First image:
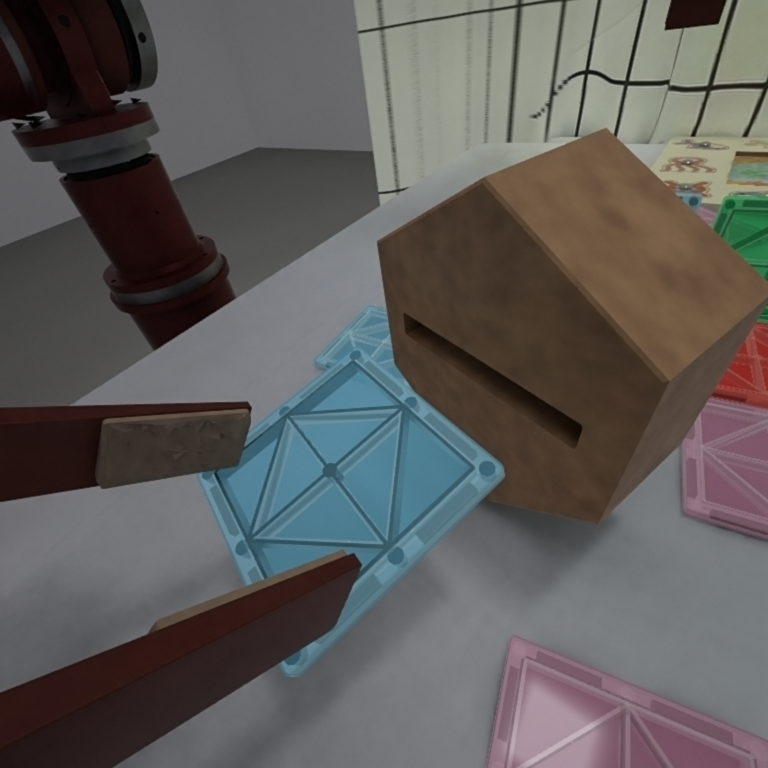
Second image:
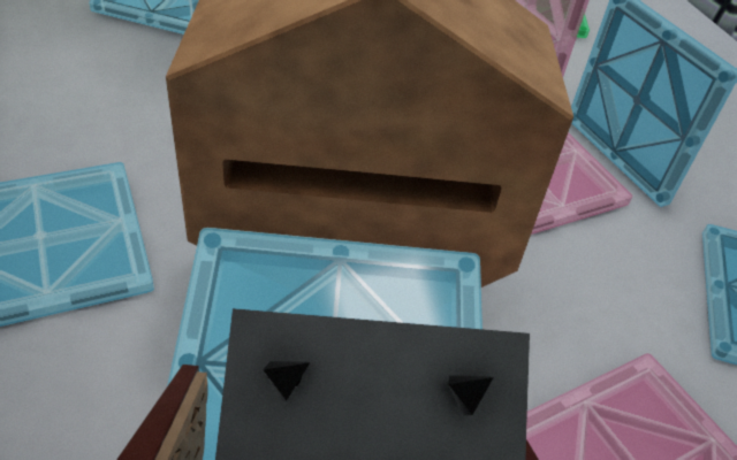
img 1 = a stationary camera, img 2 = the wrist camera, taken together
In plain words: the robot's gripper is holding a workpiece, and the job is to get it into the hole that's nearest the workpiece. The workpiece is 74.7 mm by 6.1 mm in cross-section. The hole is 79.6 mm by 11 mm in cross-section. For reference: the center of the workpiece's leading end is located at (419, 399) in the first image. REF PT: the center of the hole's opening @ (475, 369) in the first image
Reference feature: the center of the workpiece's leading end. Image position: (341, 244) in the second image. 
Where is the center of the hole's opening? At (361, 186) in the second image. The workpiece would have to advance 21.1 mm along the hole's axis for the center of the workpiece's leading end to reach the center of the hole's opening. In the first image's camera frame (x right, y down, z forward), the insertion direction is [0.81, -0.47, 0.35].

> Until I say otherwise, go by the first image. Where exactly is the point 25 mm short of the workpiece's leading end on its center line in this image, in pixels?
(363, 448)
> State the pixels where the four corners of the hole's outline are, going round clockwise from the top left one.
(402, 311), (583, 425), (575, 450), (405, 334)
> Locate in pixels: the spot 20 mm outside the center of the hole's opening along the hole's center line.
(430, 398)
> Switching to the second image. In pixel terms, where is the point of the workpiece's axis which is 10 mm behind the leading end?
(338, 277)
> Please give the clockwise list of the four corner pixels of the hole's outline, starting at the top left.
(222, 158), (502, 185), (494, 212), (224, 187)
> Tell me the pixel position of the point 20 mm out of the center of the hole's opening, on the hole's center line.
(358, 236)
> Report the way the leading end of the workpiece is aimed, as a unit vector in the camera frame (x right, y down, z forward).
[0.06, -0.85, 0.53]
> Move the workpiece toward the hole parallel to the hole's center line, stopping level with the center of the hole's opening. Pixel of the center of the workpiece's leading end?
(346, 192)
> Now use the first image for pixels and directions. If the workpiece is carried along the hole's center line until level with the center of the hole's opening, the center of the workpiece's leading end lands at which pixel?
(466, 370)
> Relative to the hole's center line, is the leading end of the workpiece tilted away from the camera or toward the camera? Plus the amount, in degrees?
Toward, 10°
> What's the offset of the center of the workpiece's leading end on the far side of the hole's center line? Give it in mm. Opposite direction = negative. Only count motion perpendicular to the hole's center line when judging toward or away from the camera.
5
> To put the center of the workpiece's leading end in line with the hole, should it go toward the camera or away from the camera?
Toward
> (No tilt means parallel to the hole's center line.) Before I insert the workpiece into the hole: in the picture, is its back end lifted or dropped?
Dropped
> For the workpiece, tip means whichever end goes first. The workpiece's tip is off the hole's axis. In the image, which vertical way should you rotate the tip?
Down
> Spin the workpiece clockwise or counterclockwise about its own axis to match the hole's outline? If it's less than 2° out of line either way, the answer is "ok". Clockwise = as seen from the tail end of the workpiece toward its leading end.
ok
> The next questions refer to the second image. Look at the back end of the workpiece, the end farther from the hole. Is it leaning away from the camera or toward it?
Away
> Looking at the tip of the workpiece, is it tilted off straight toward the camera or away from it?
Toward
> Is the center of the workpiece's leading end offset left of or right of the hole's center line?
Left
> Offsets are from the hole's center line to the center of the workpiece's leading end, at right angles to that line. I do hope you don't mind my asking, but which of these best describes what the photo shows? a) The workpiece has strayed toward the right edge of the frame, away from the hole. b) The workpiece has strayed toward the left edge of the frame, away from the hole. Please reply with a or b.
b
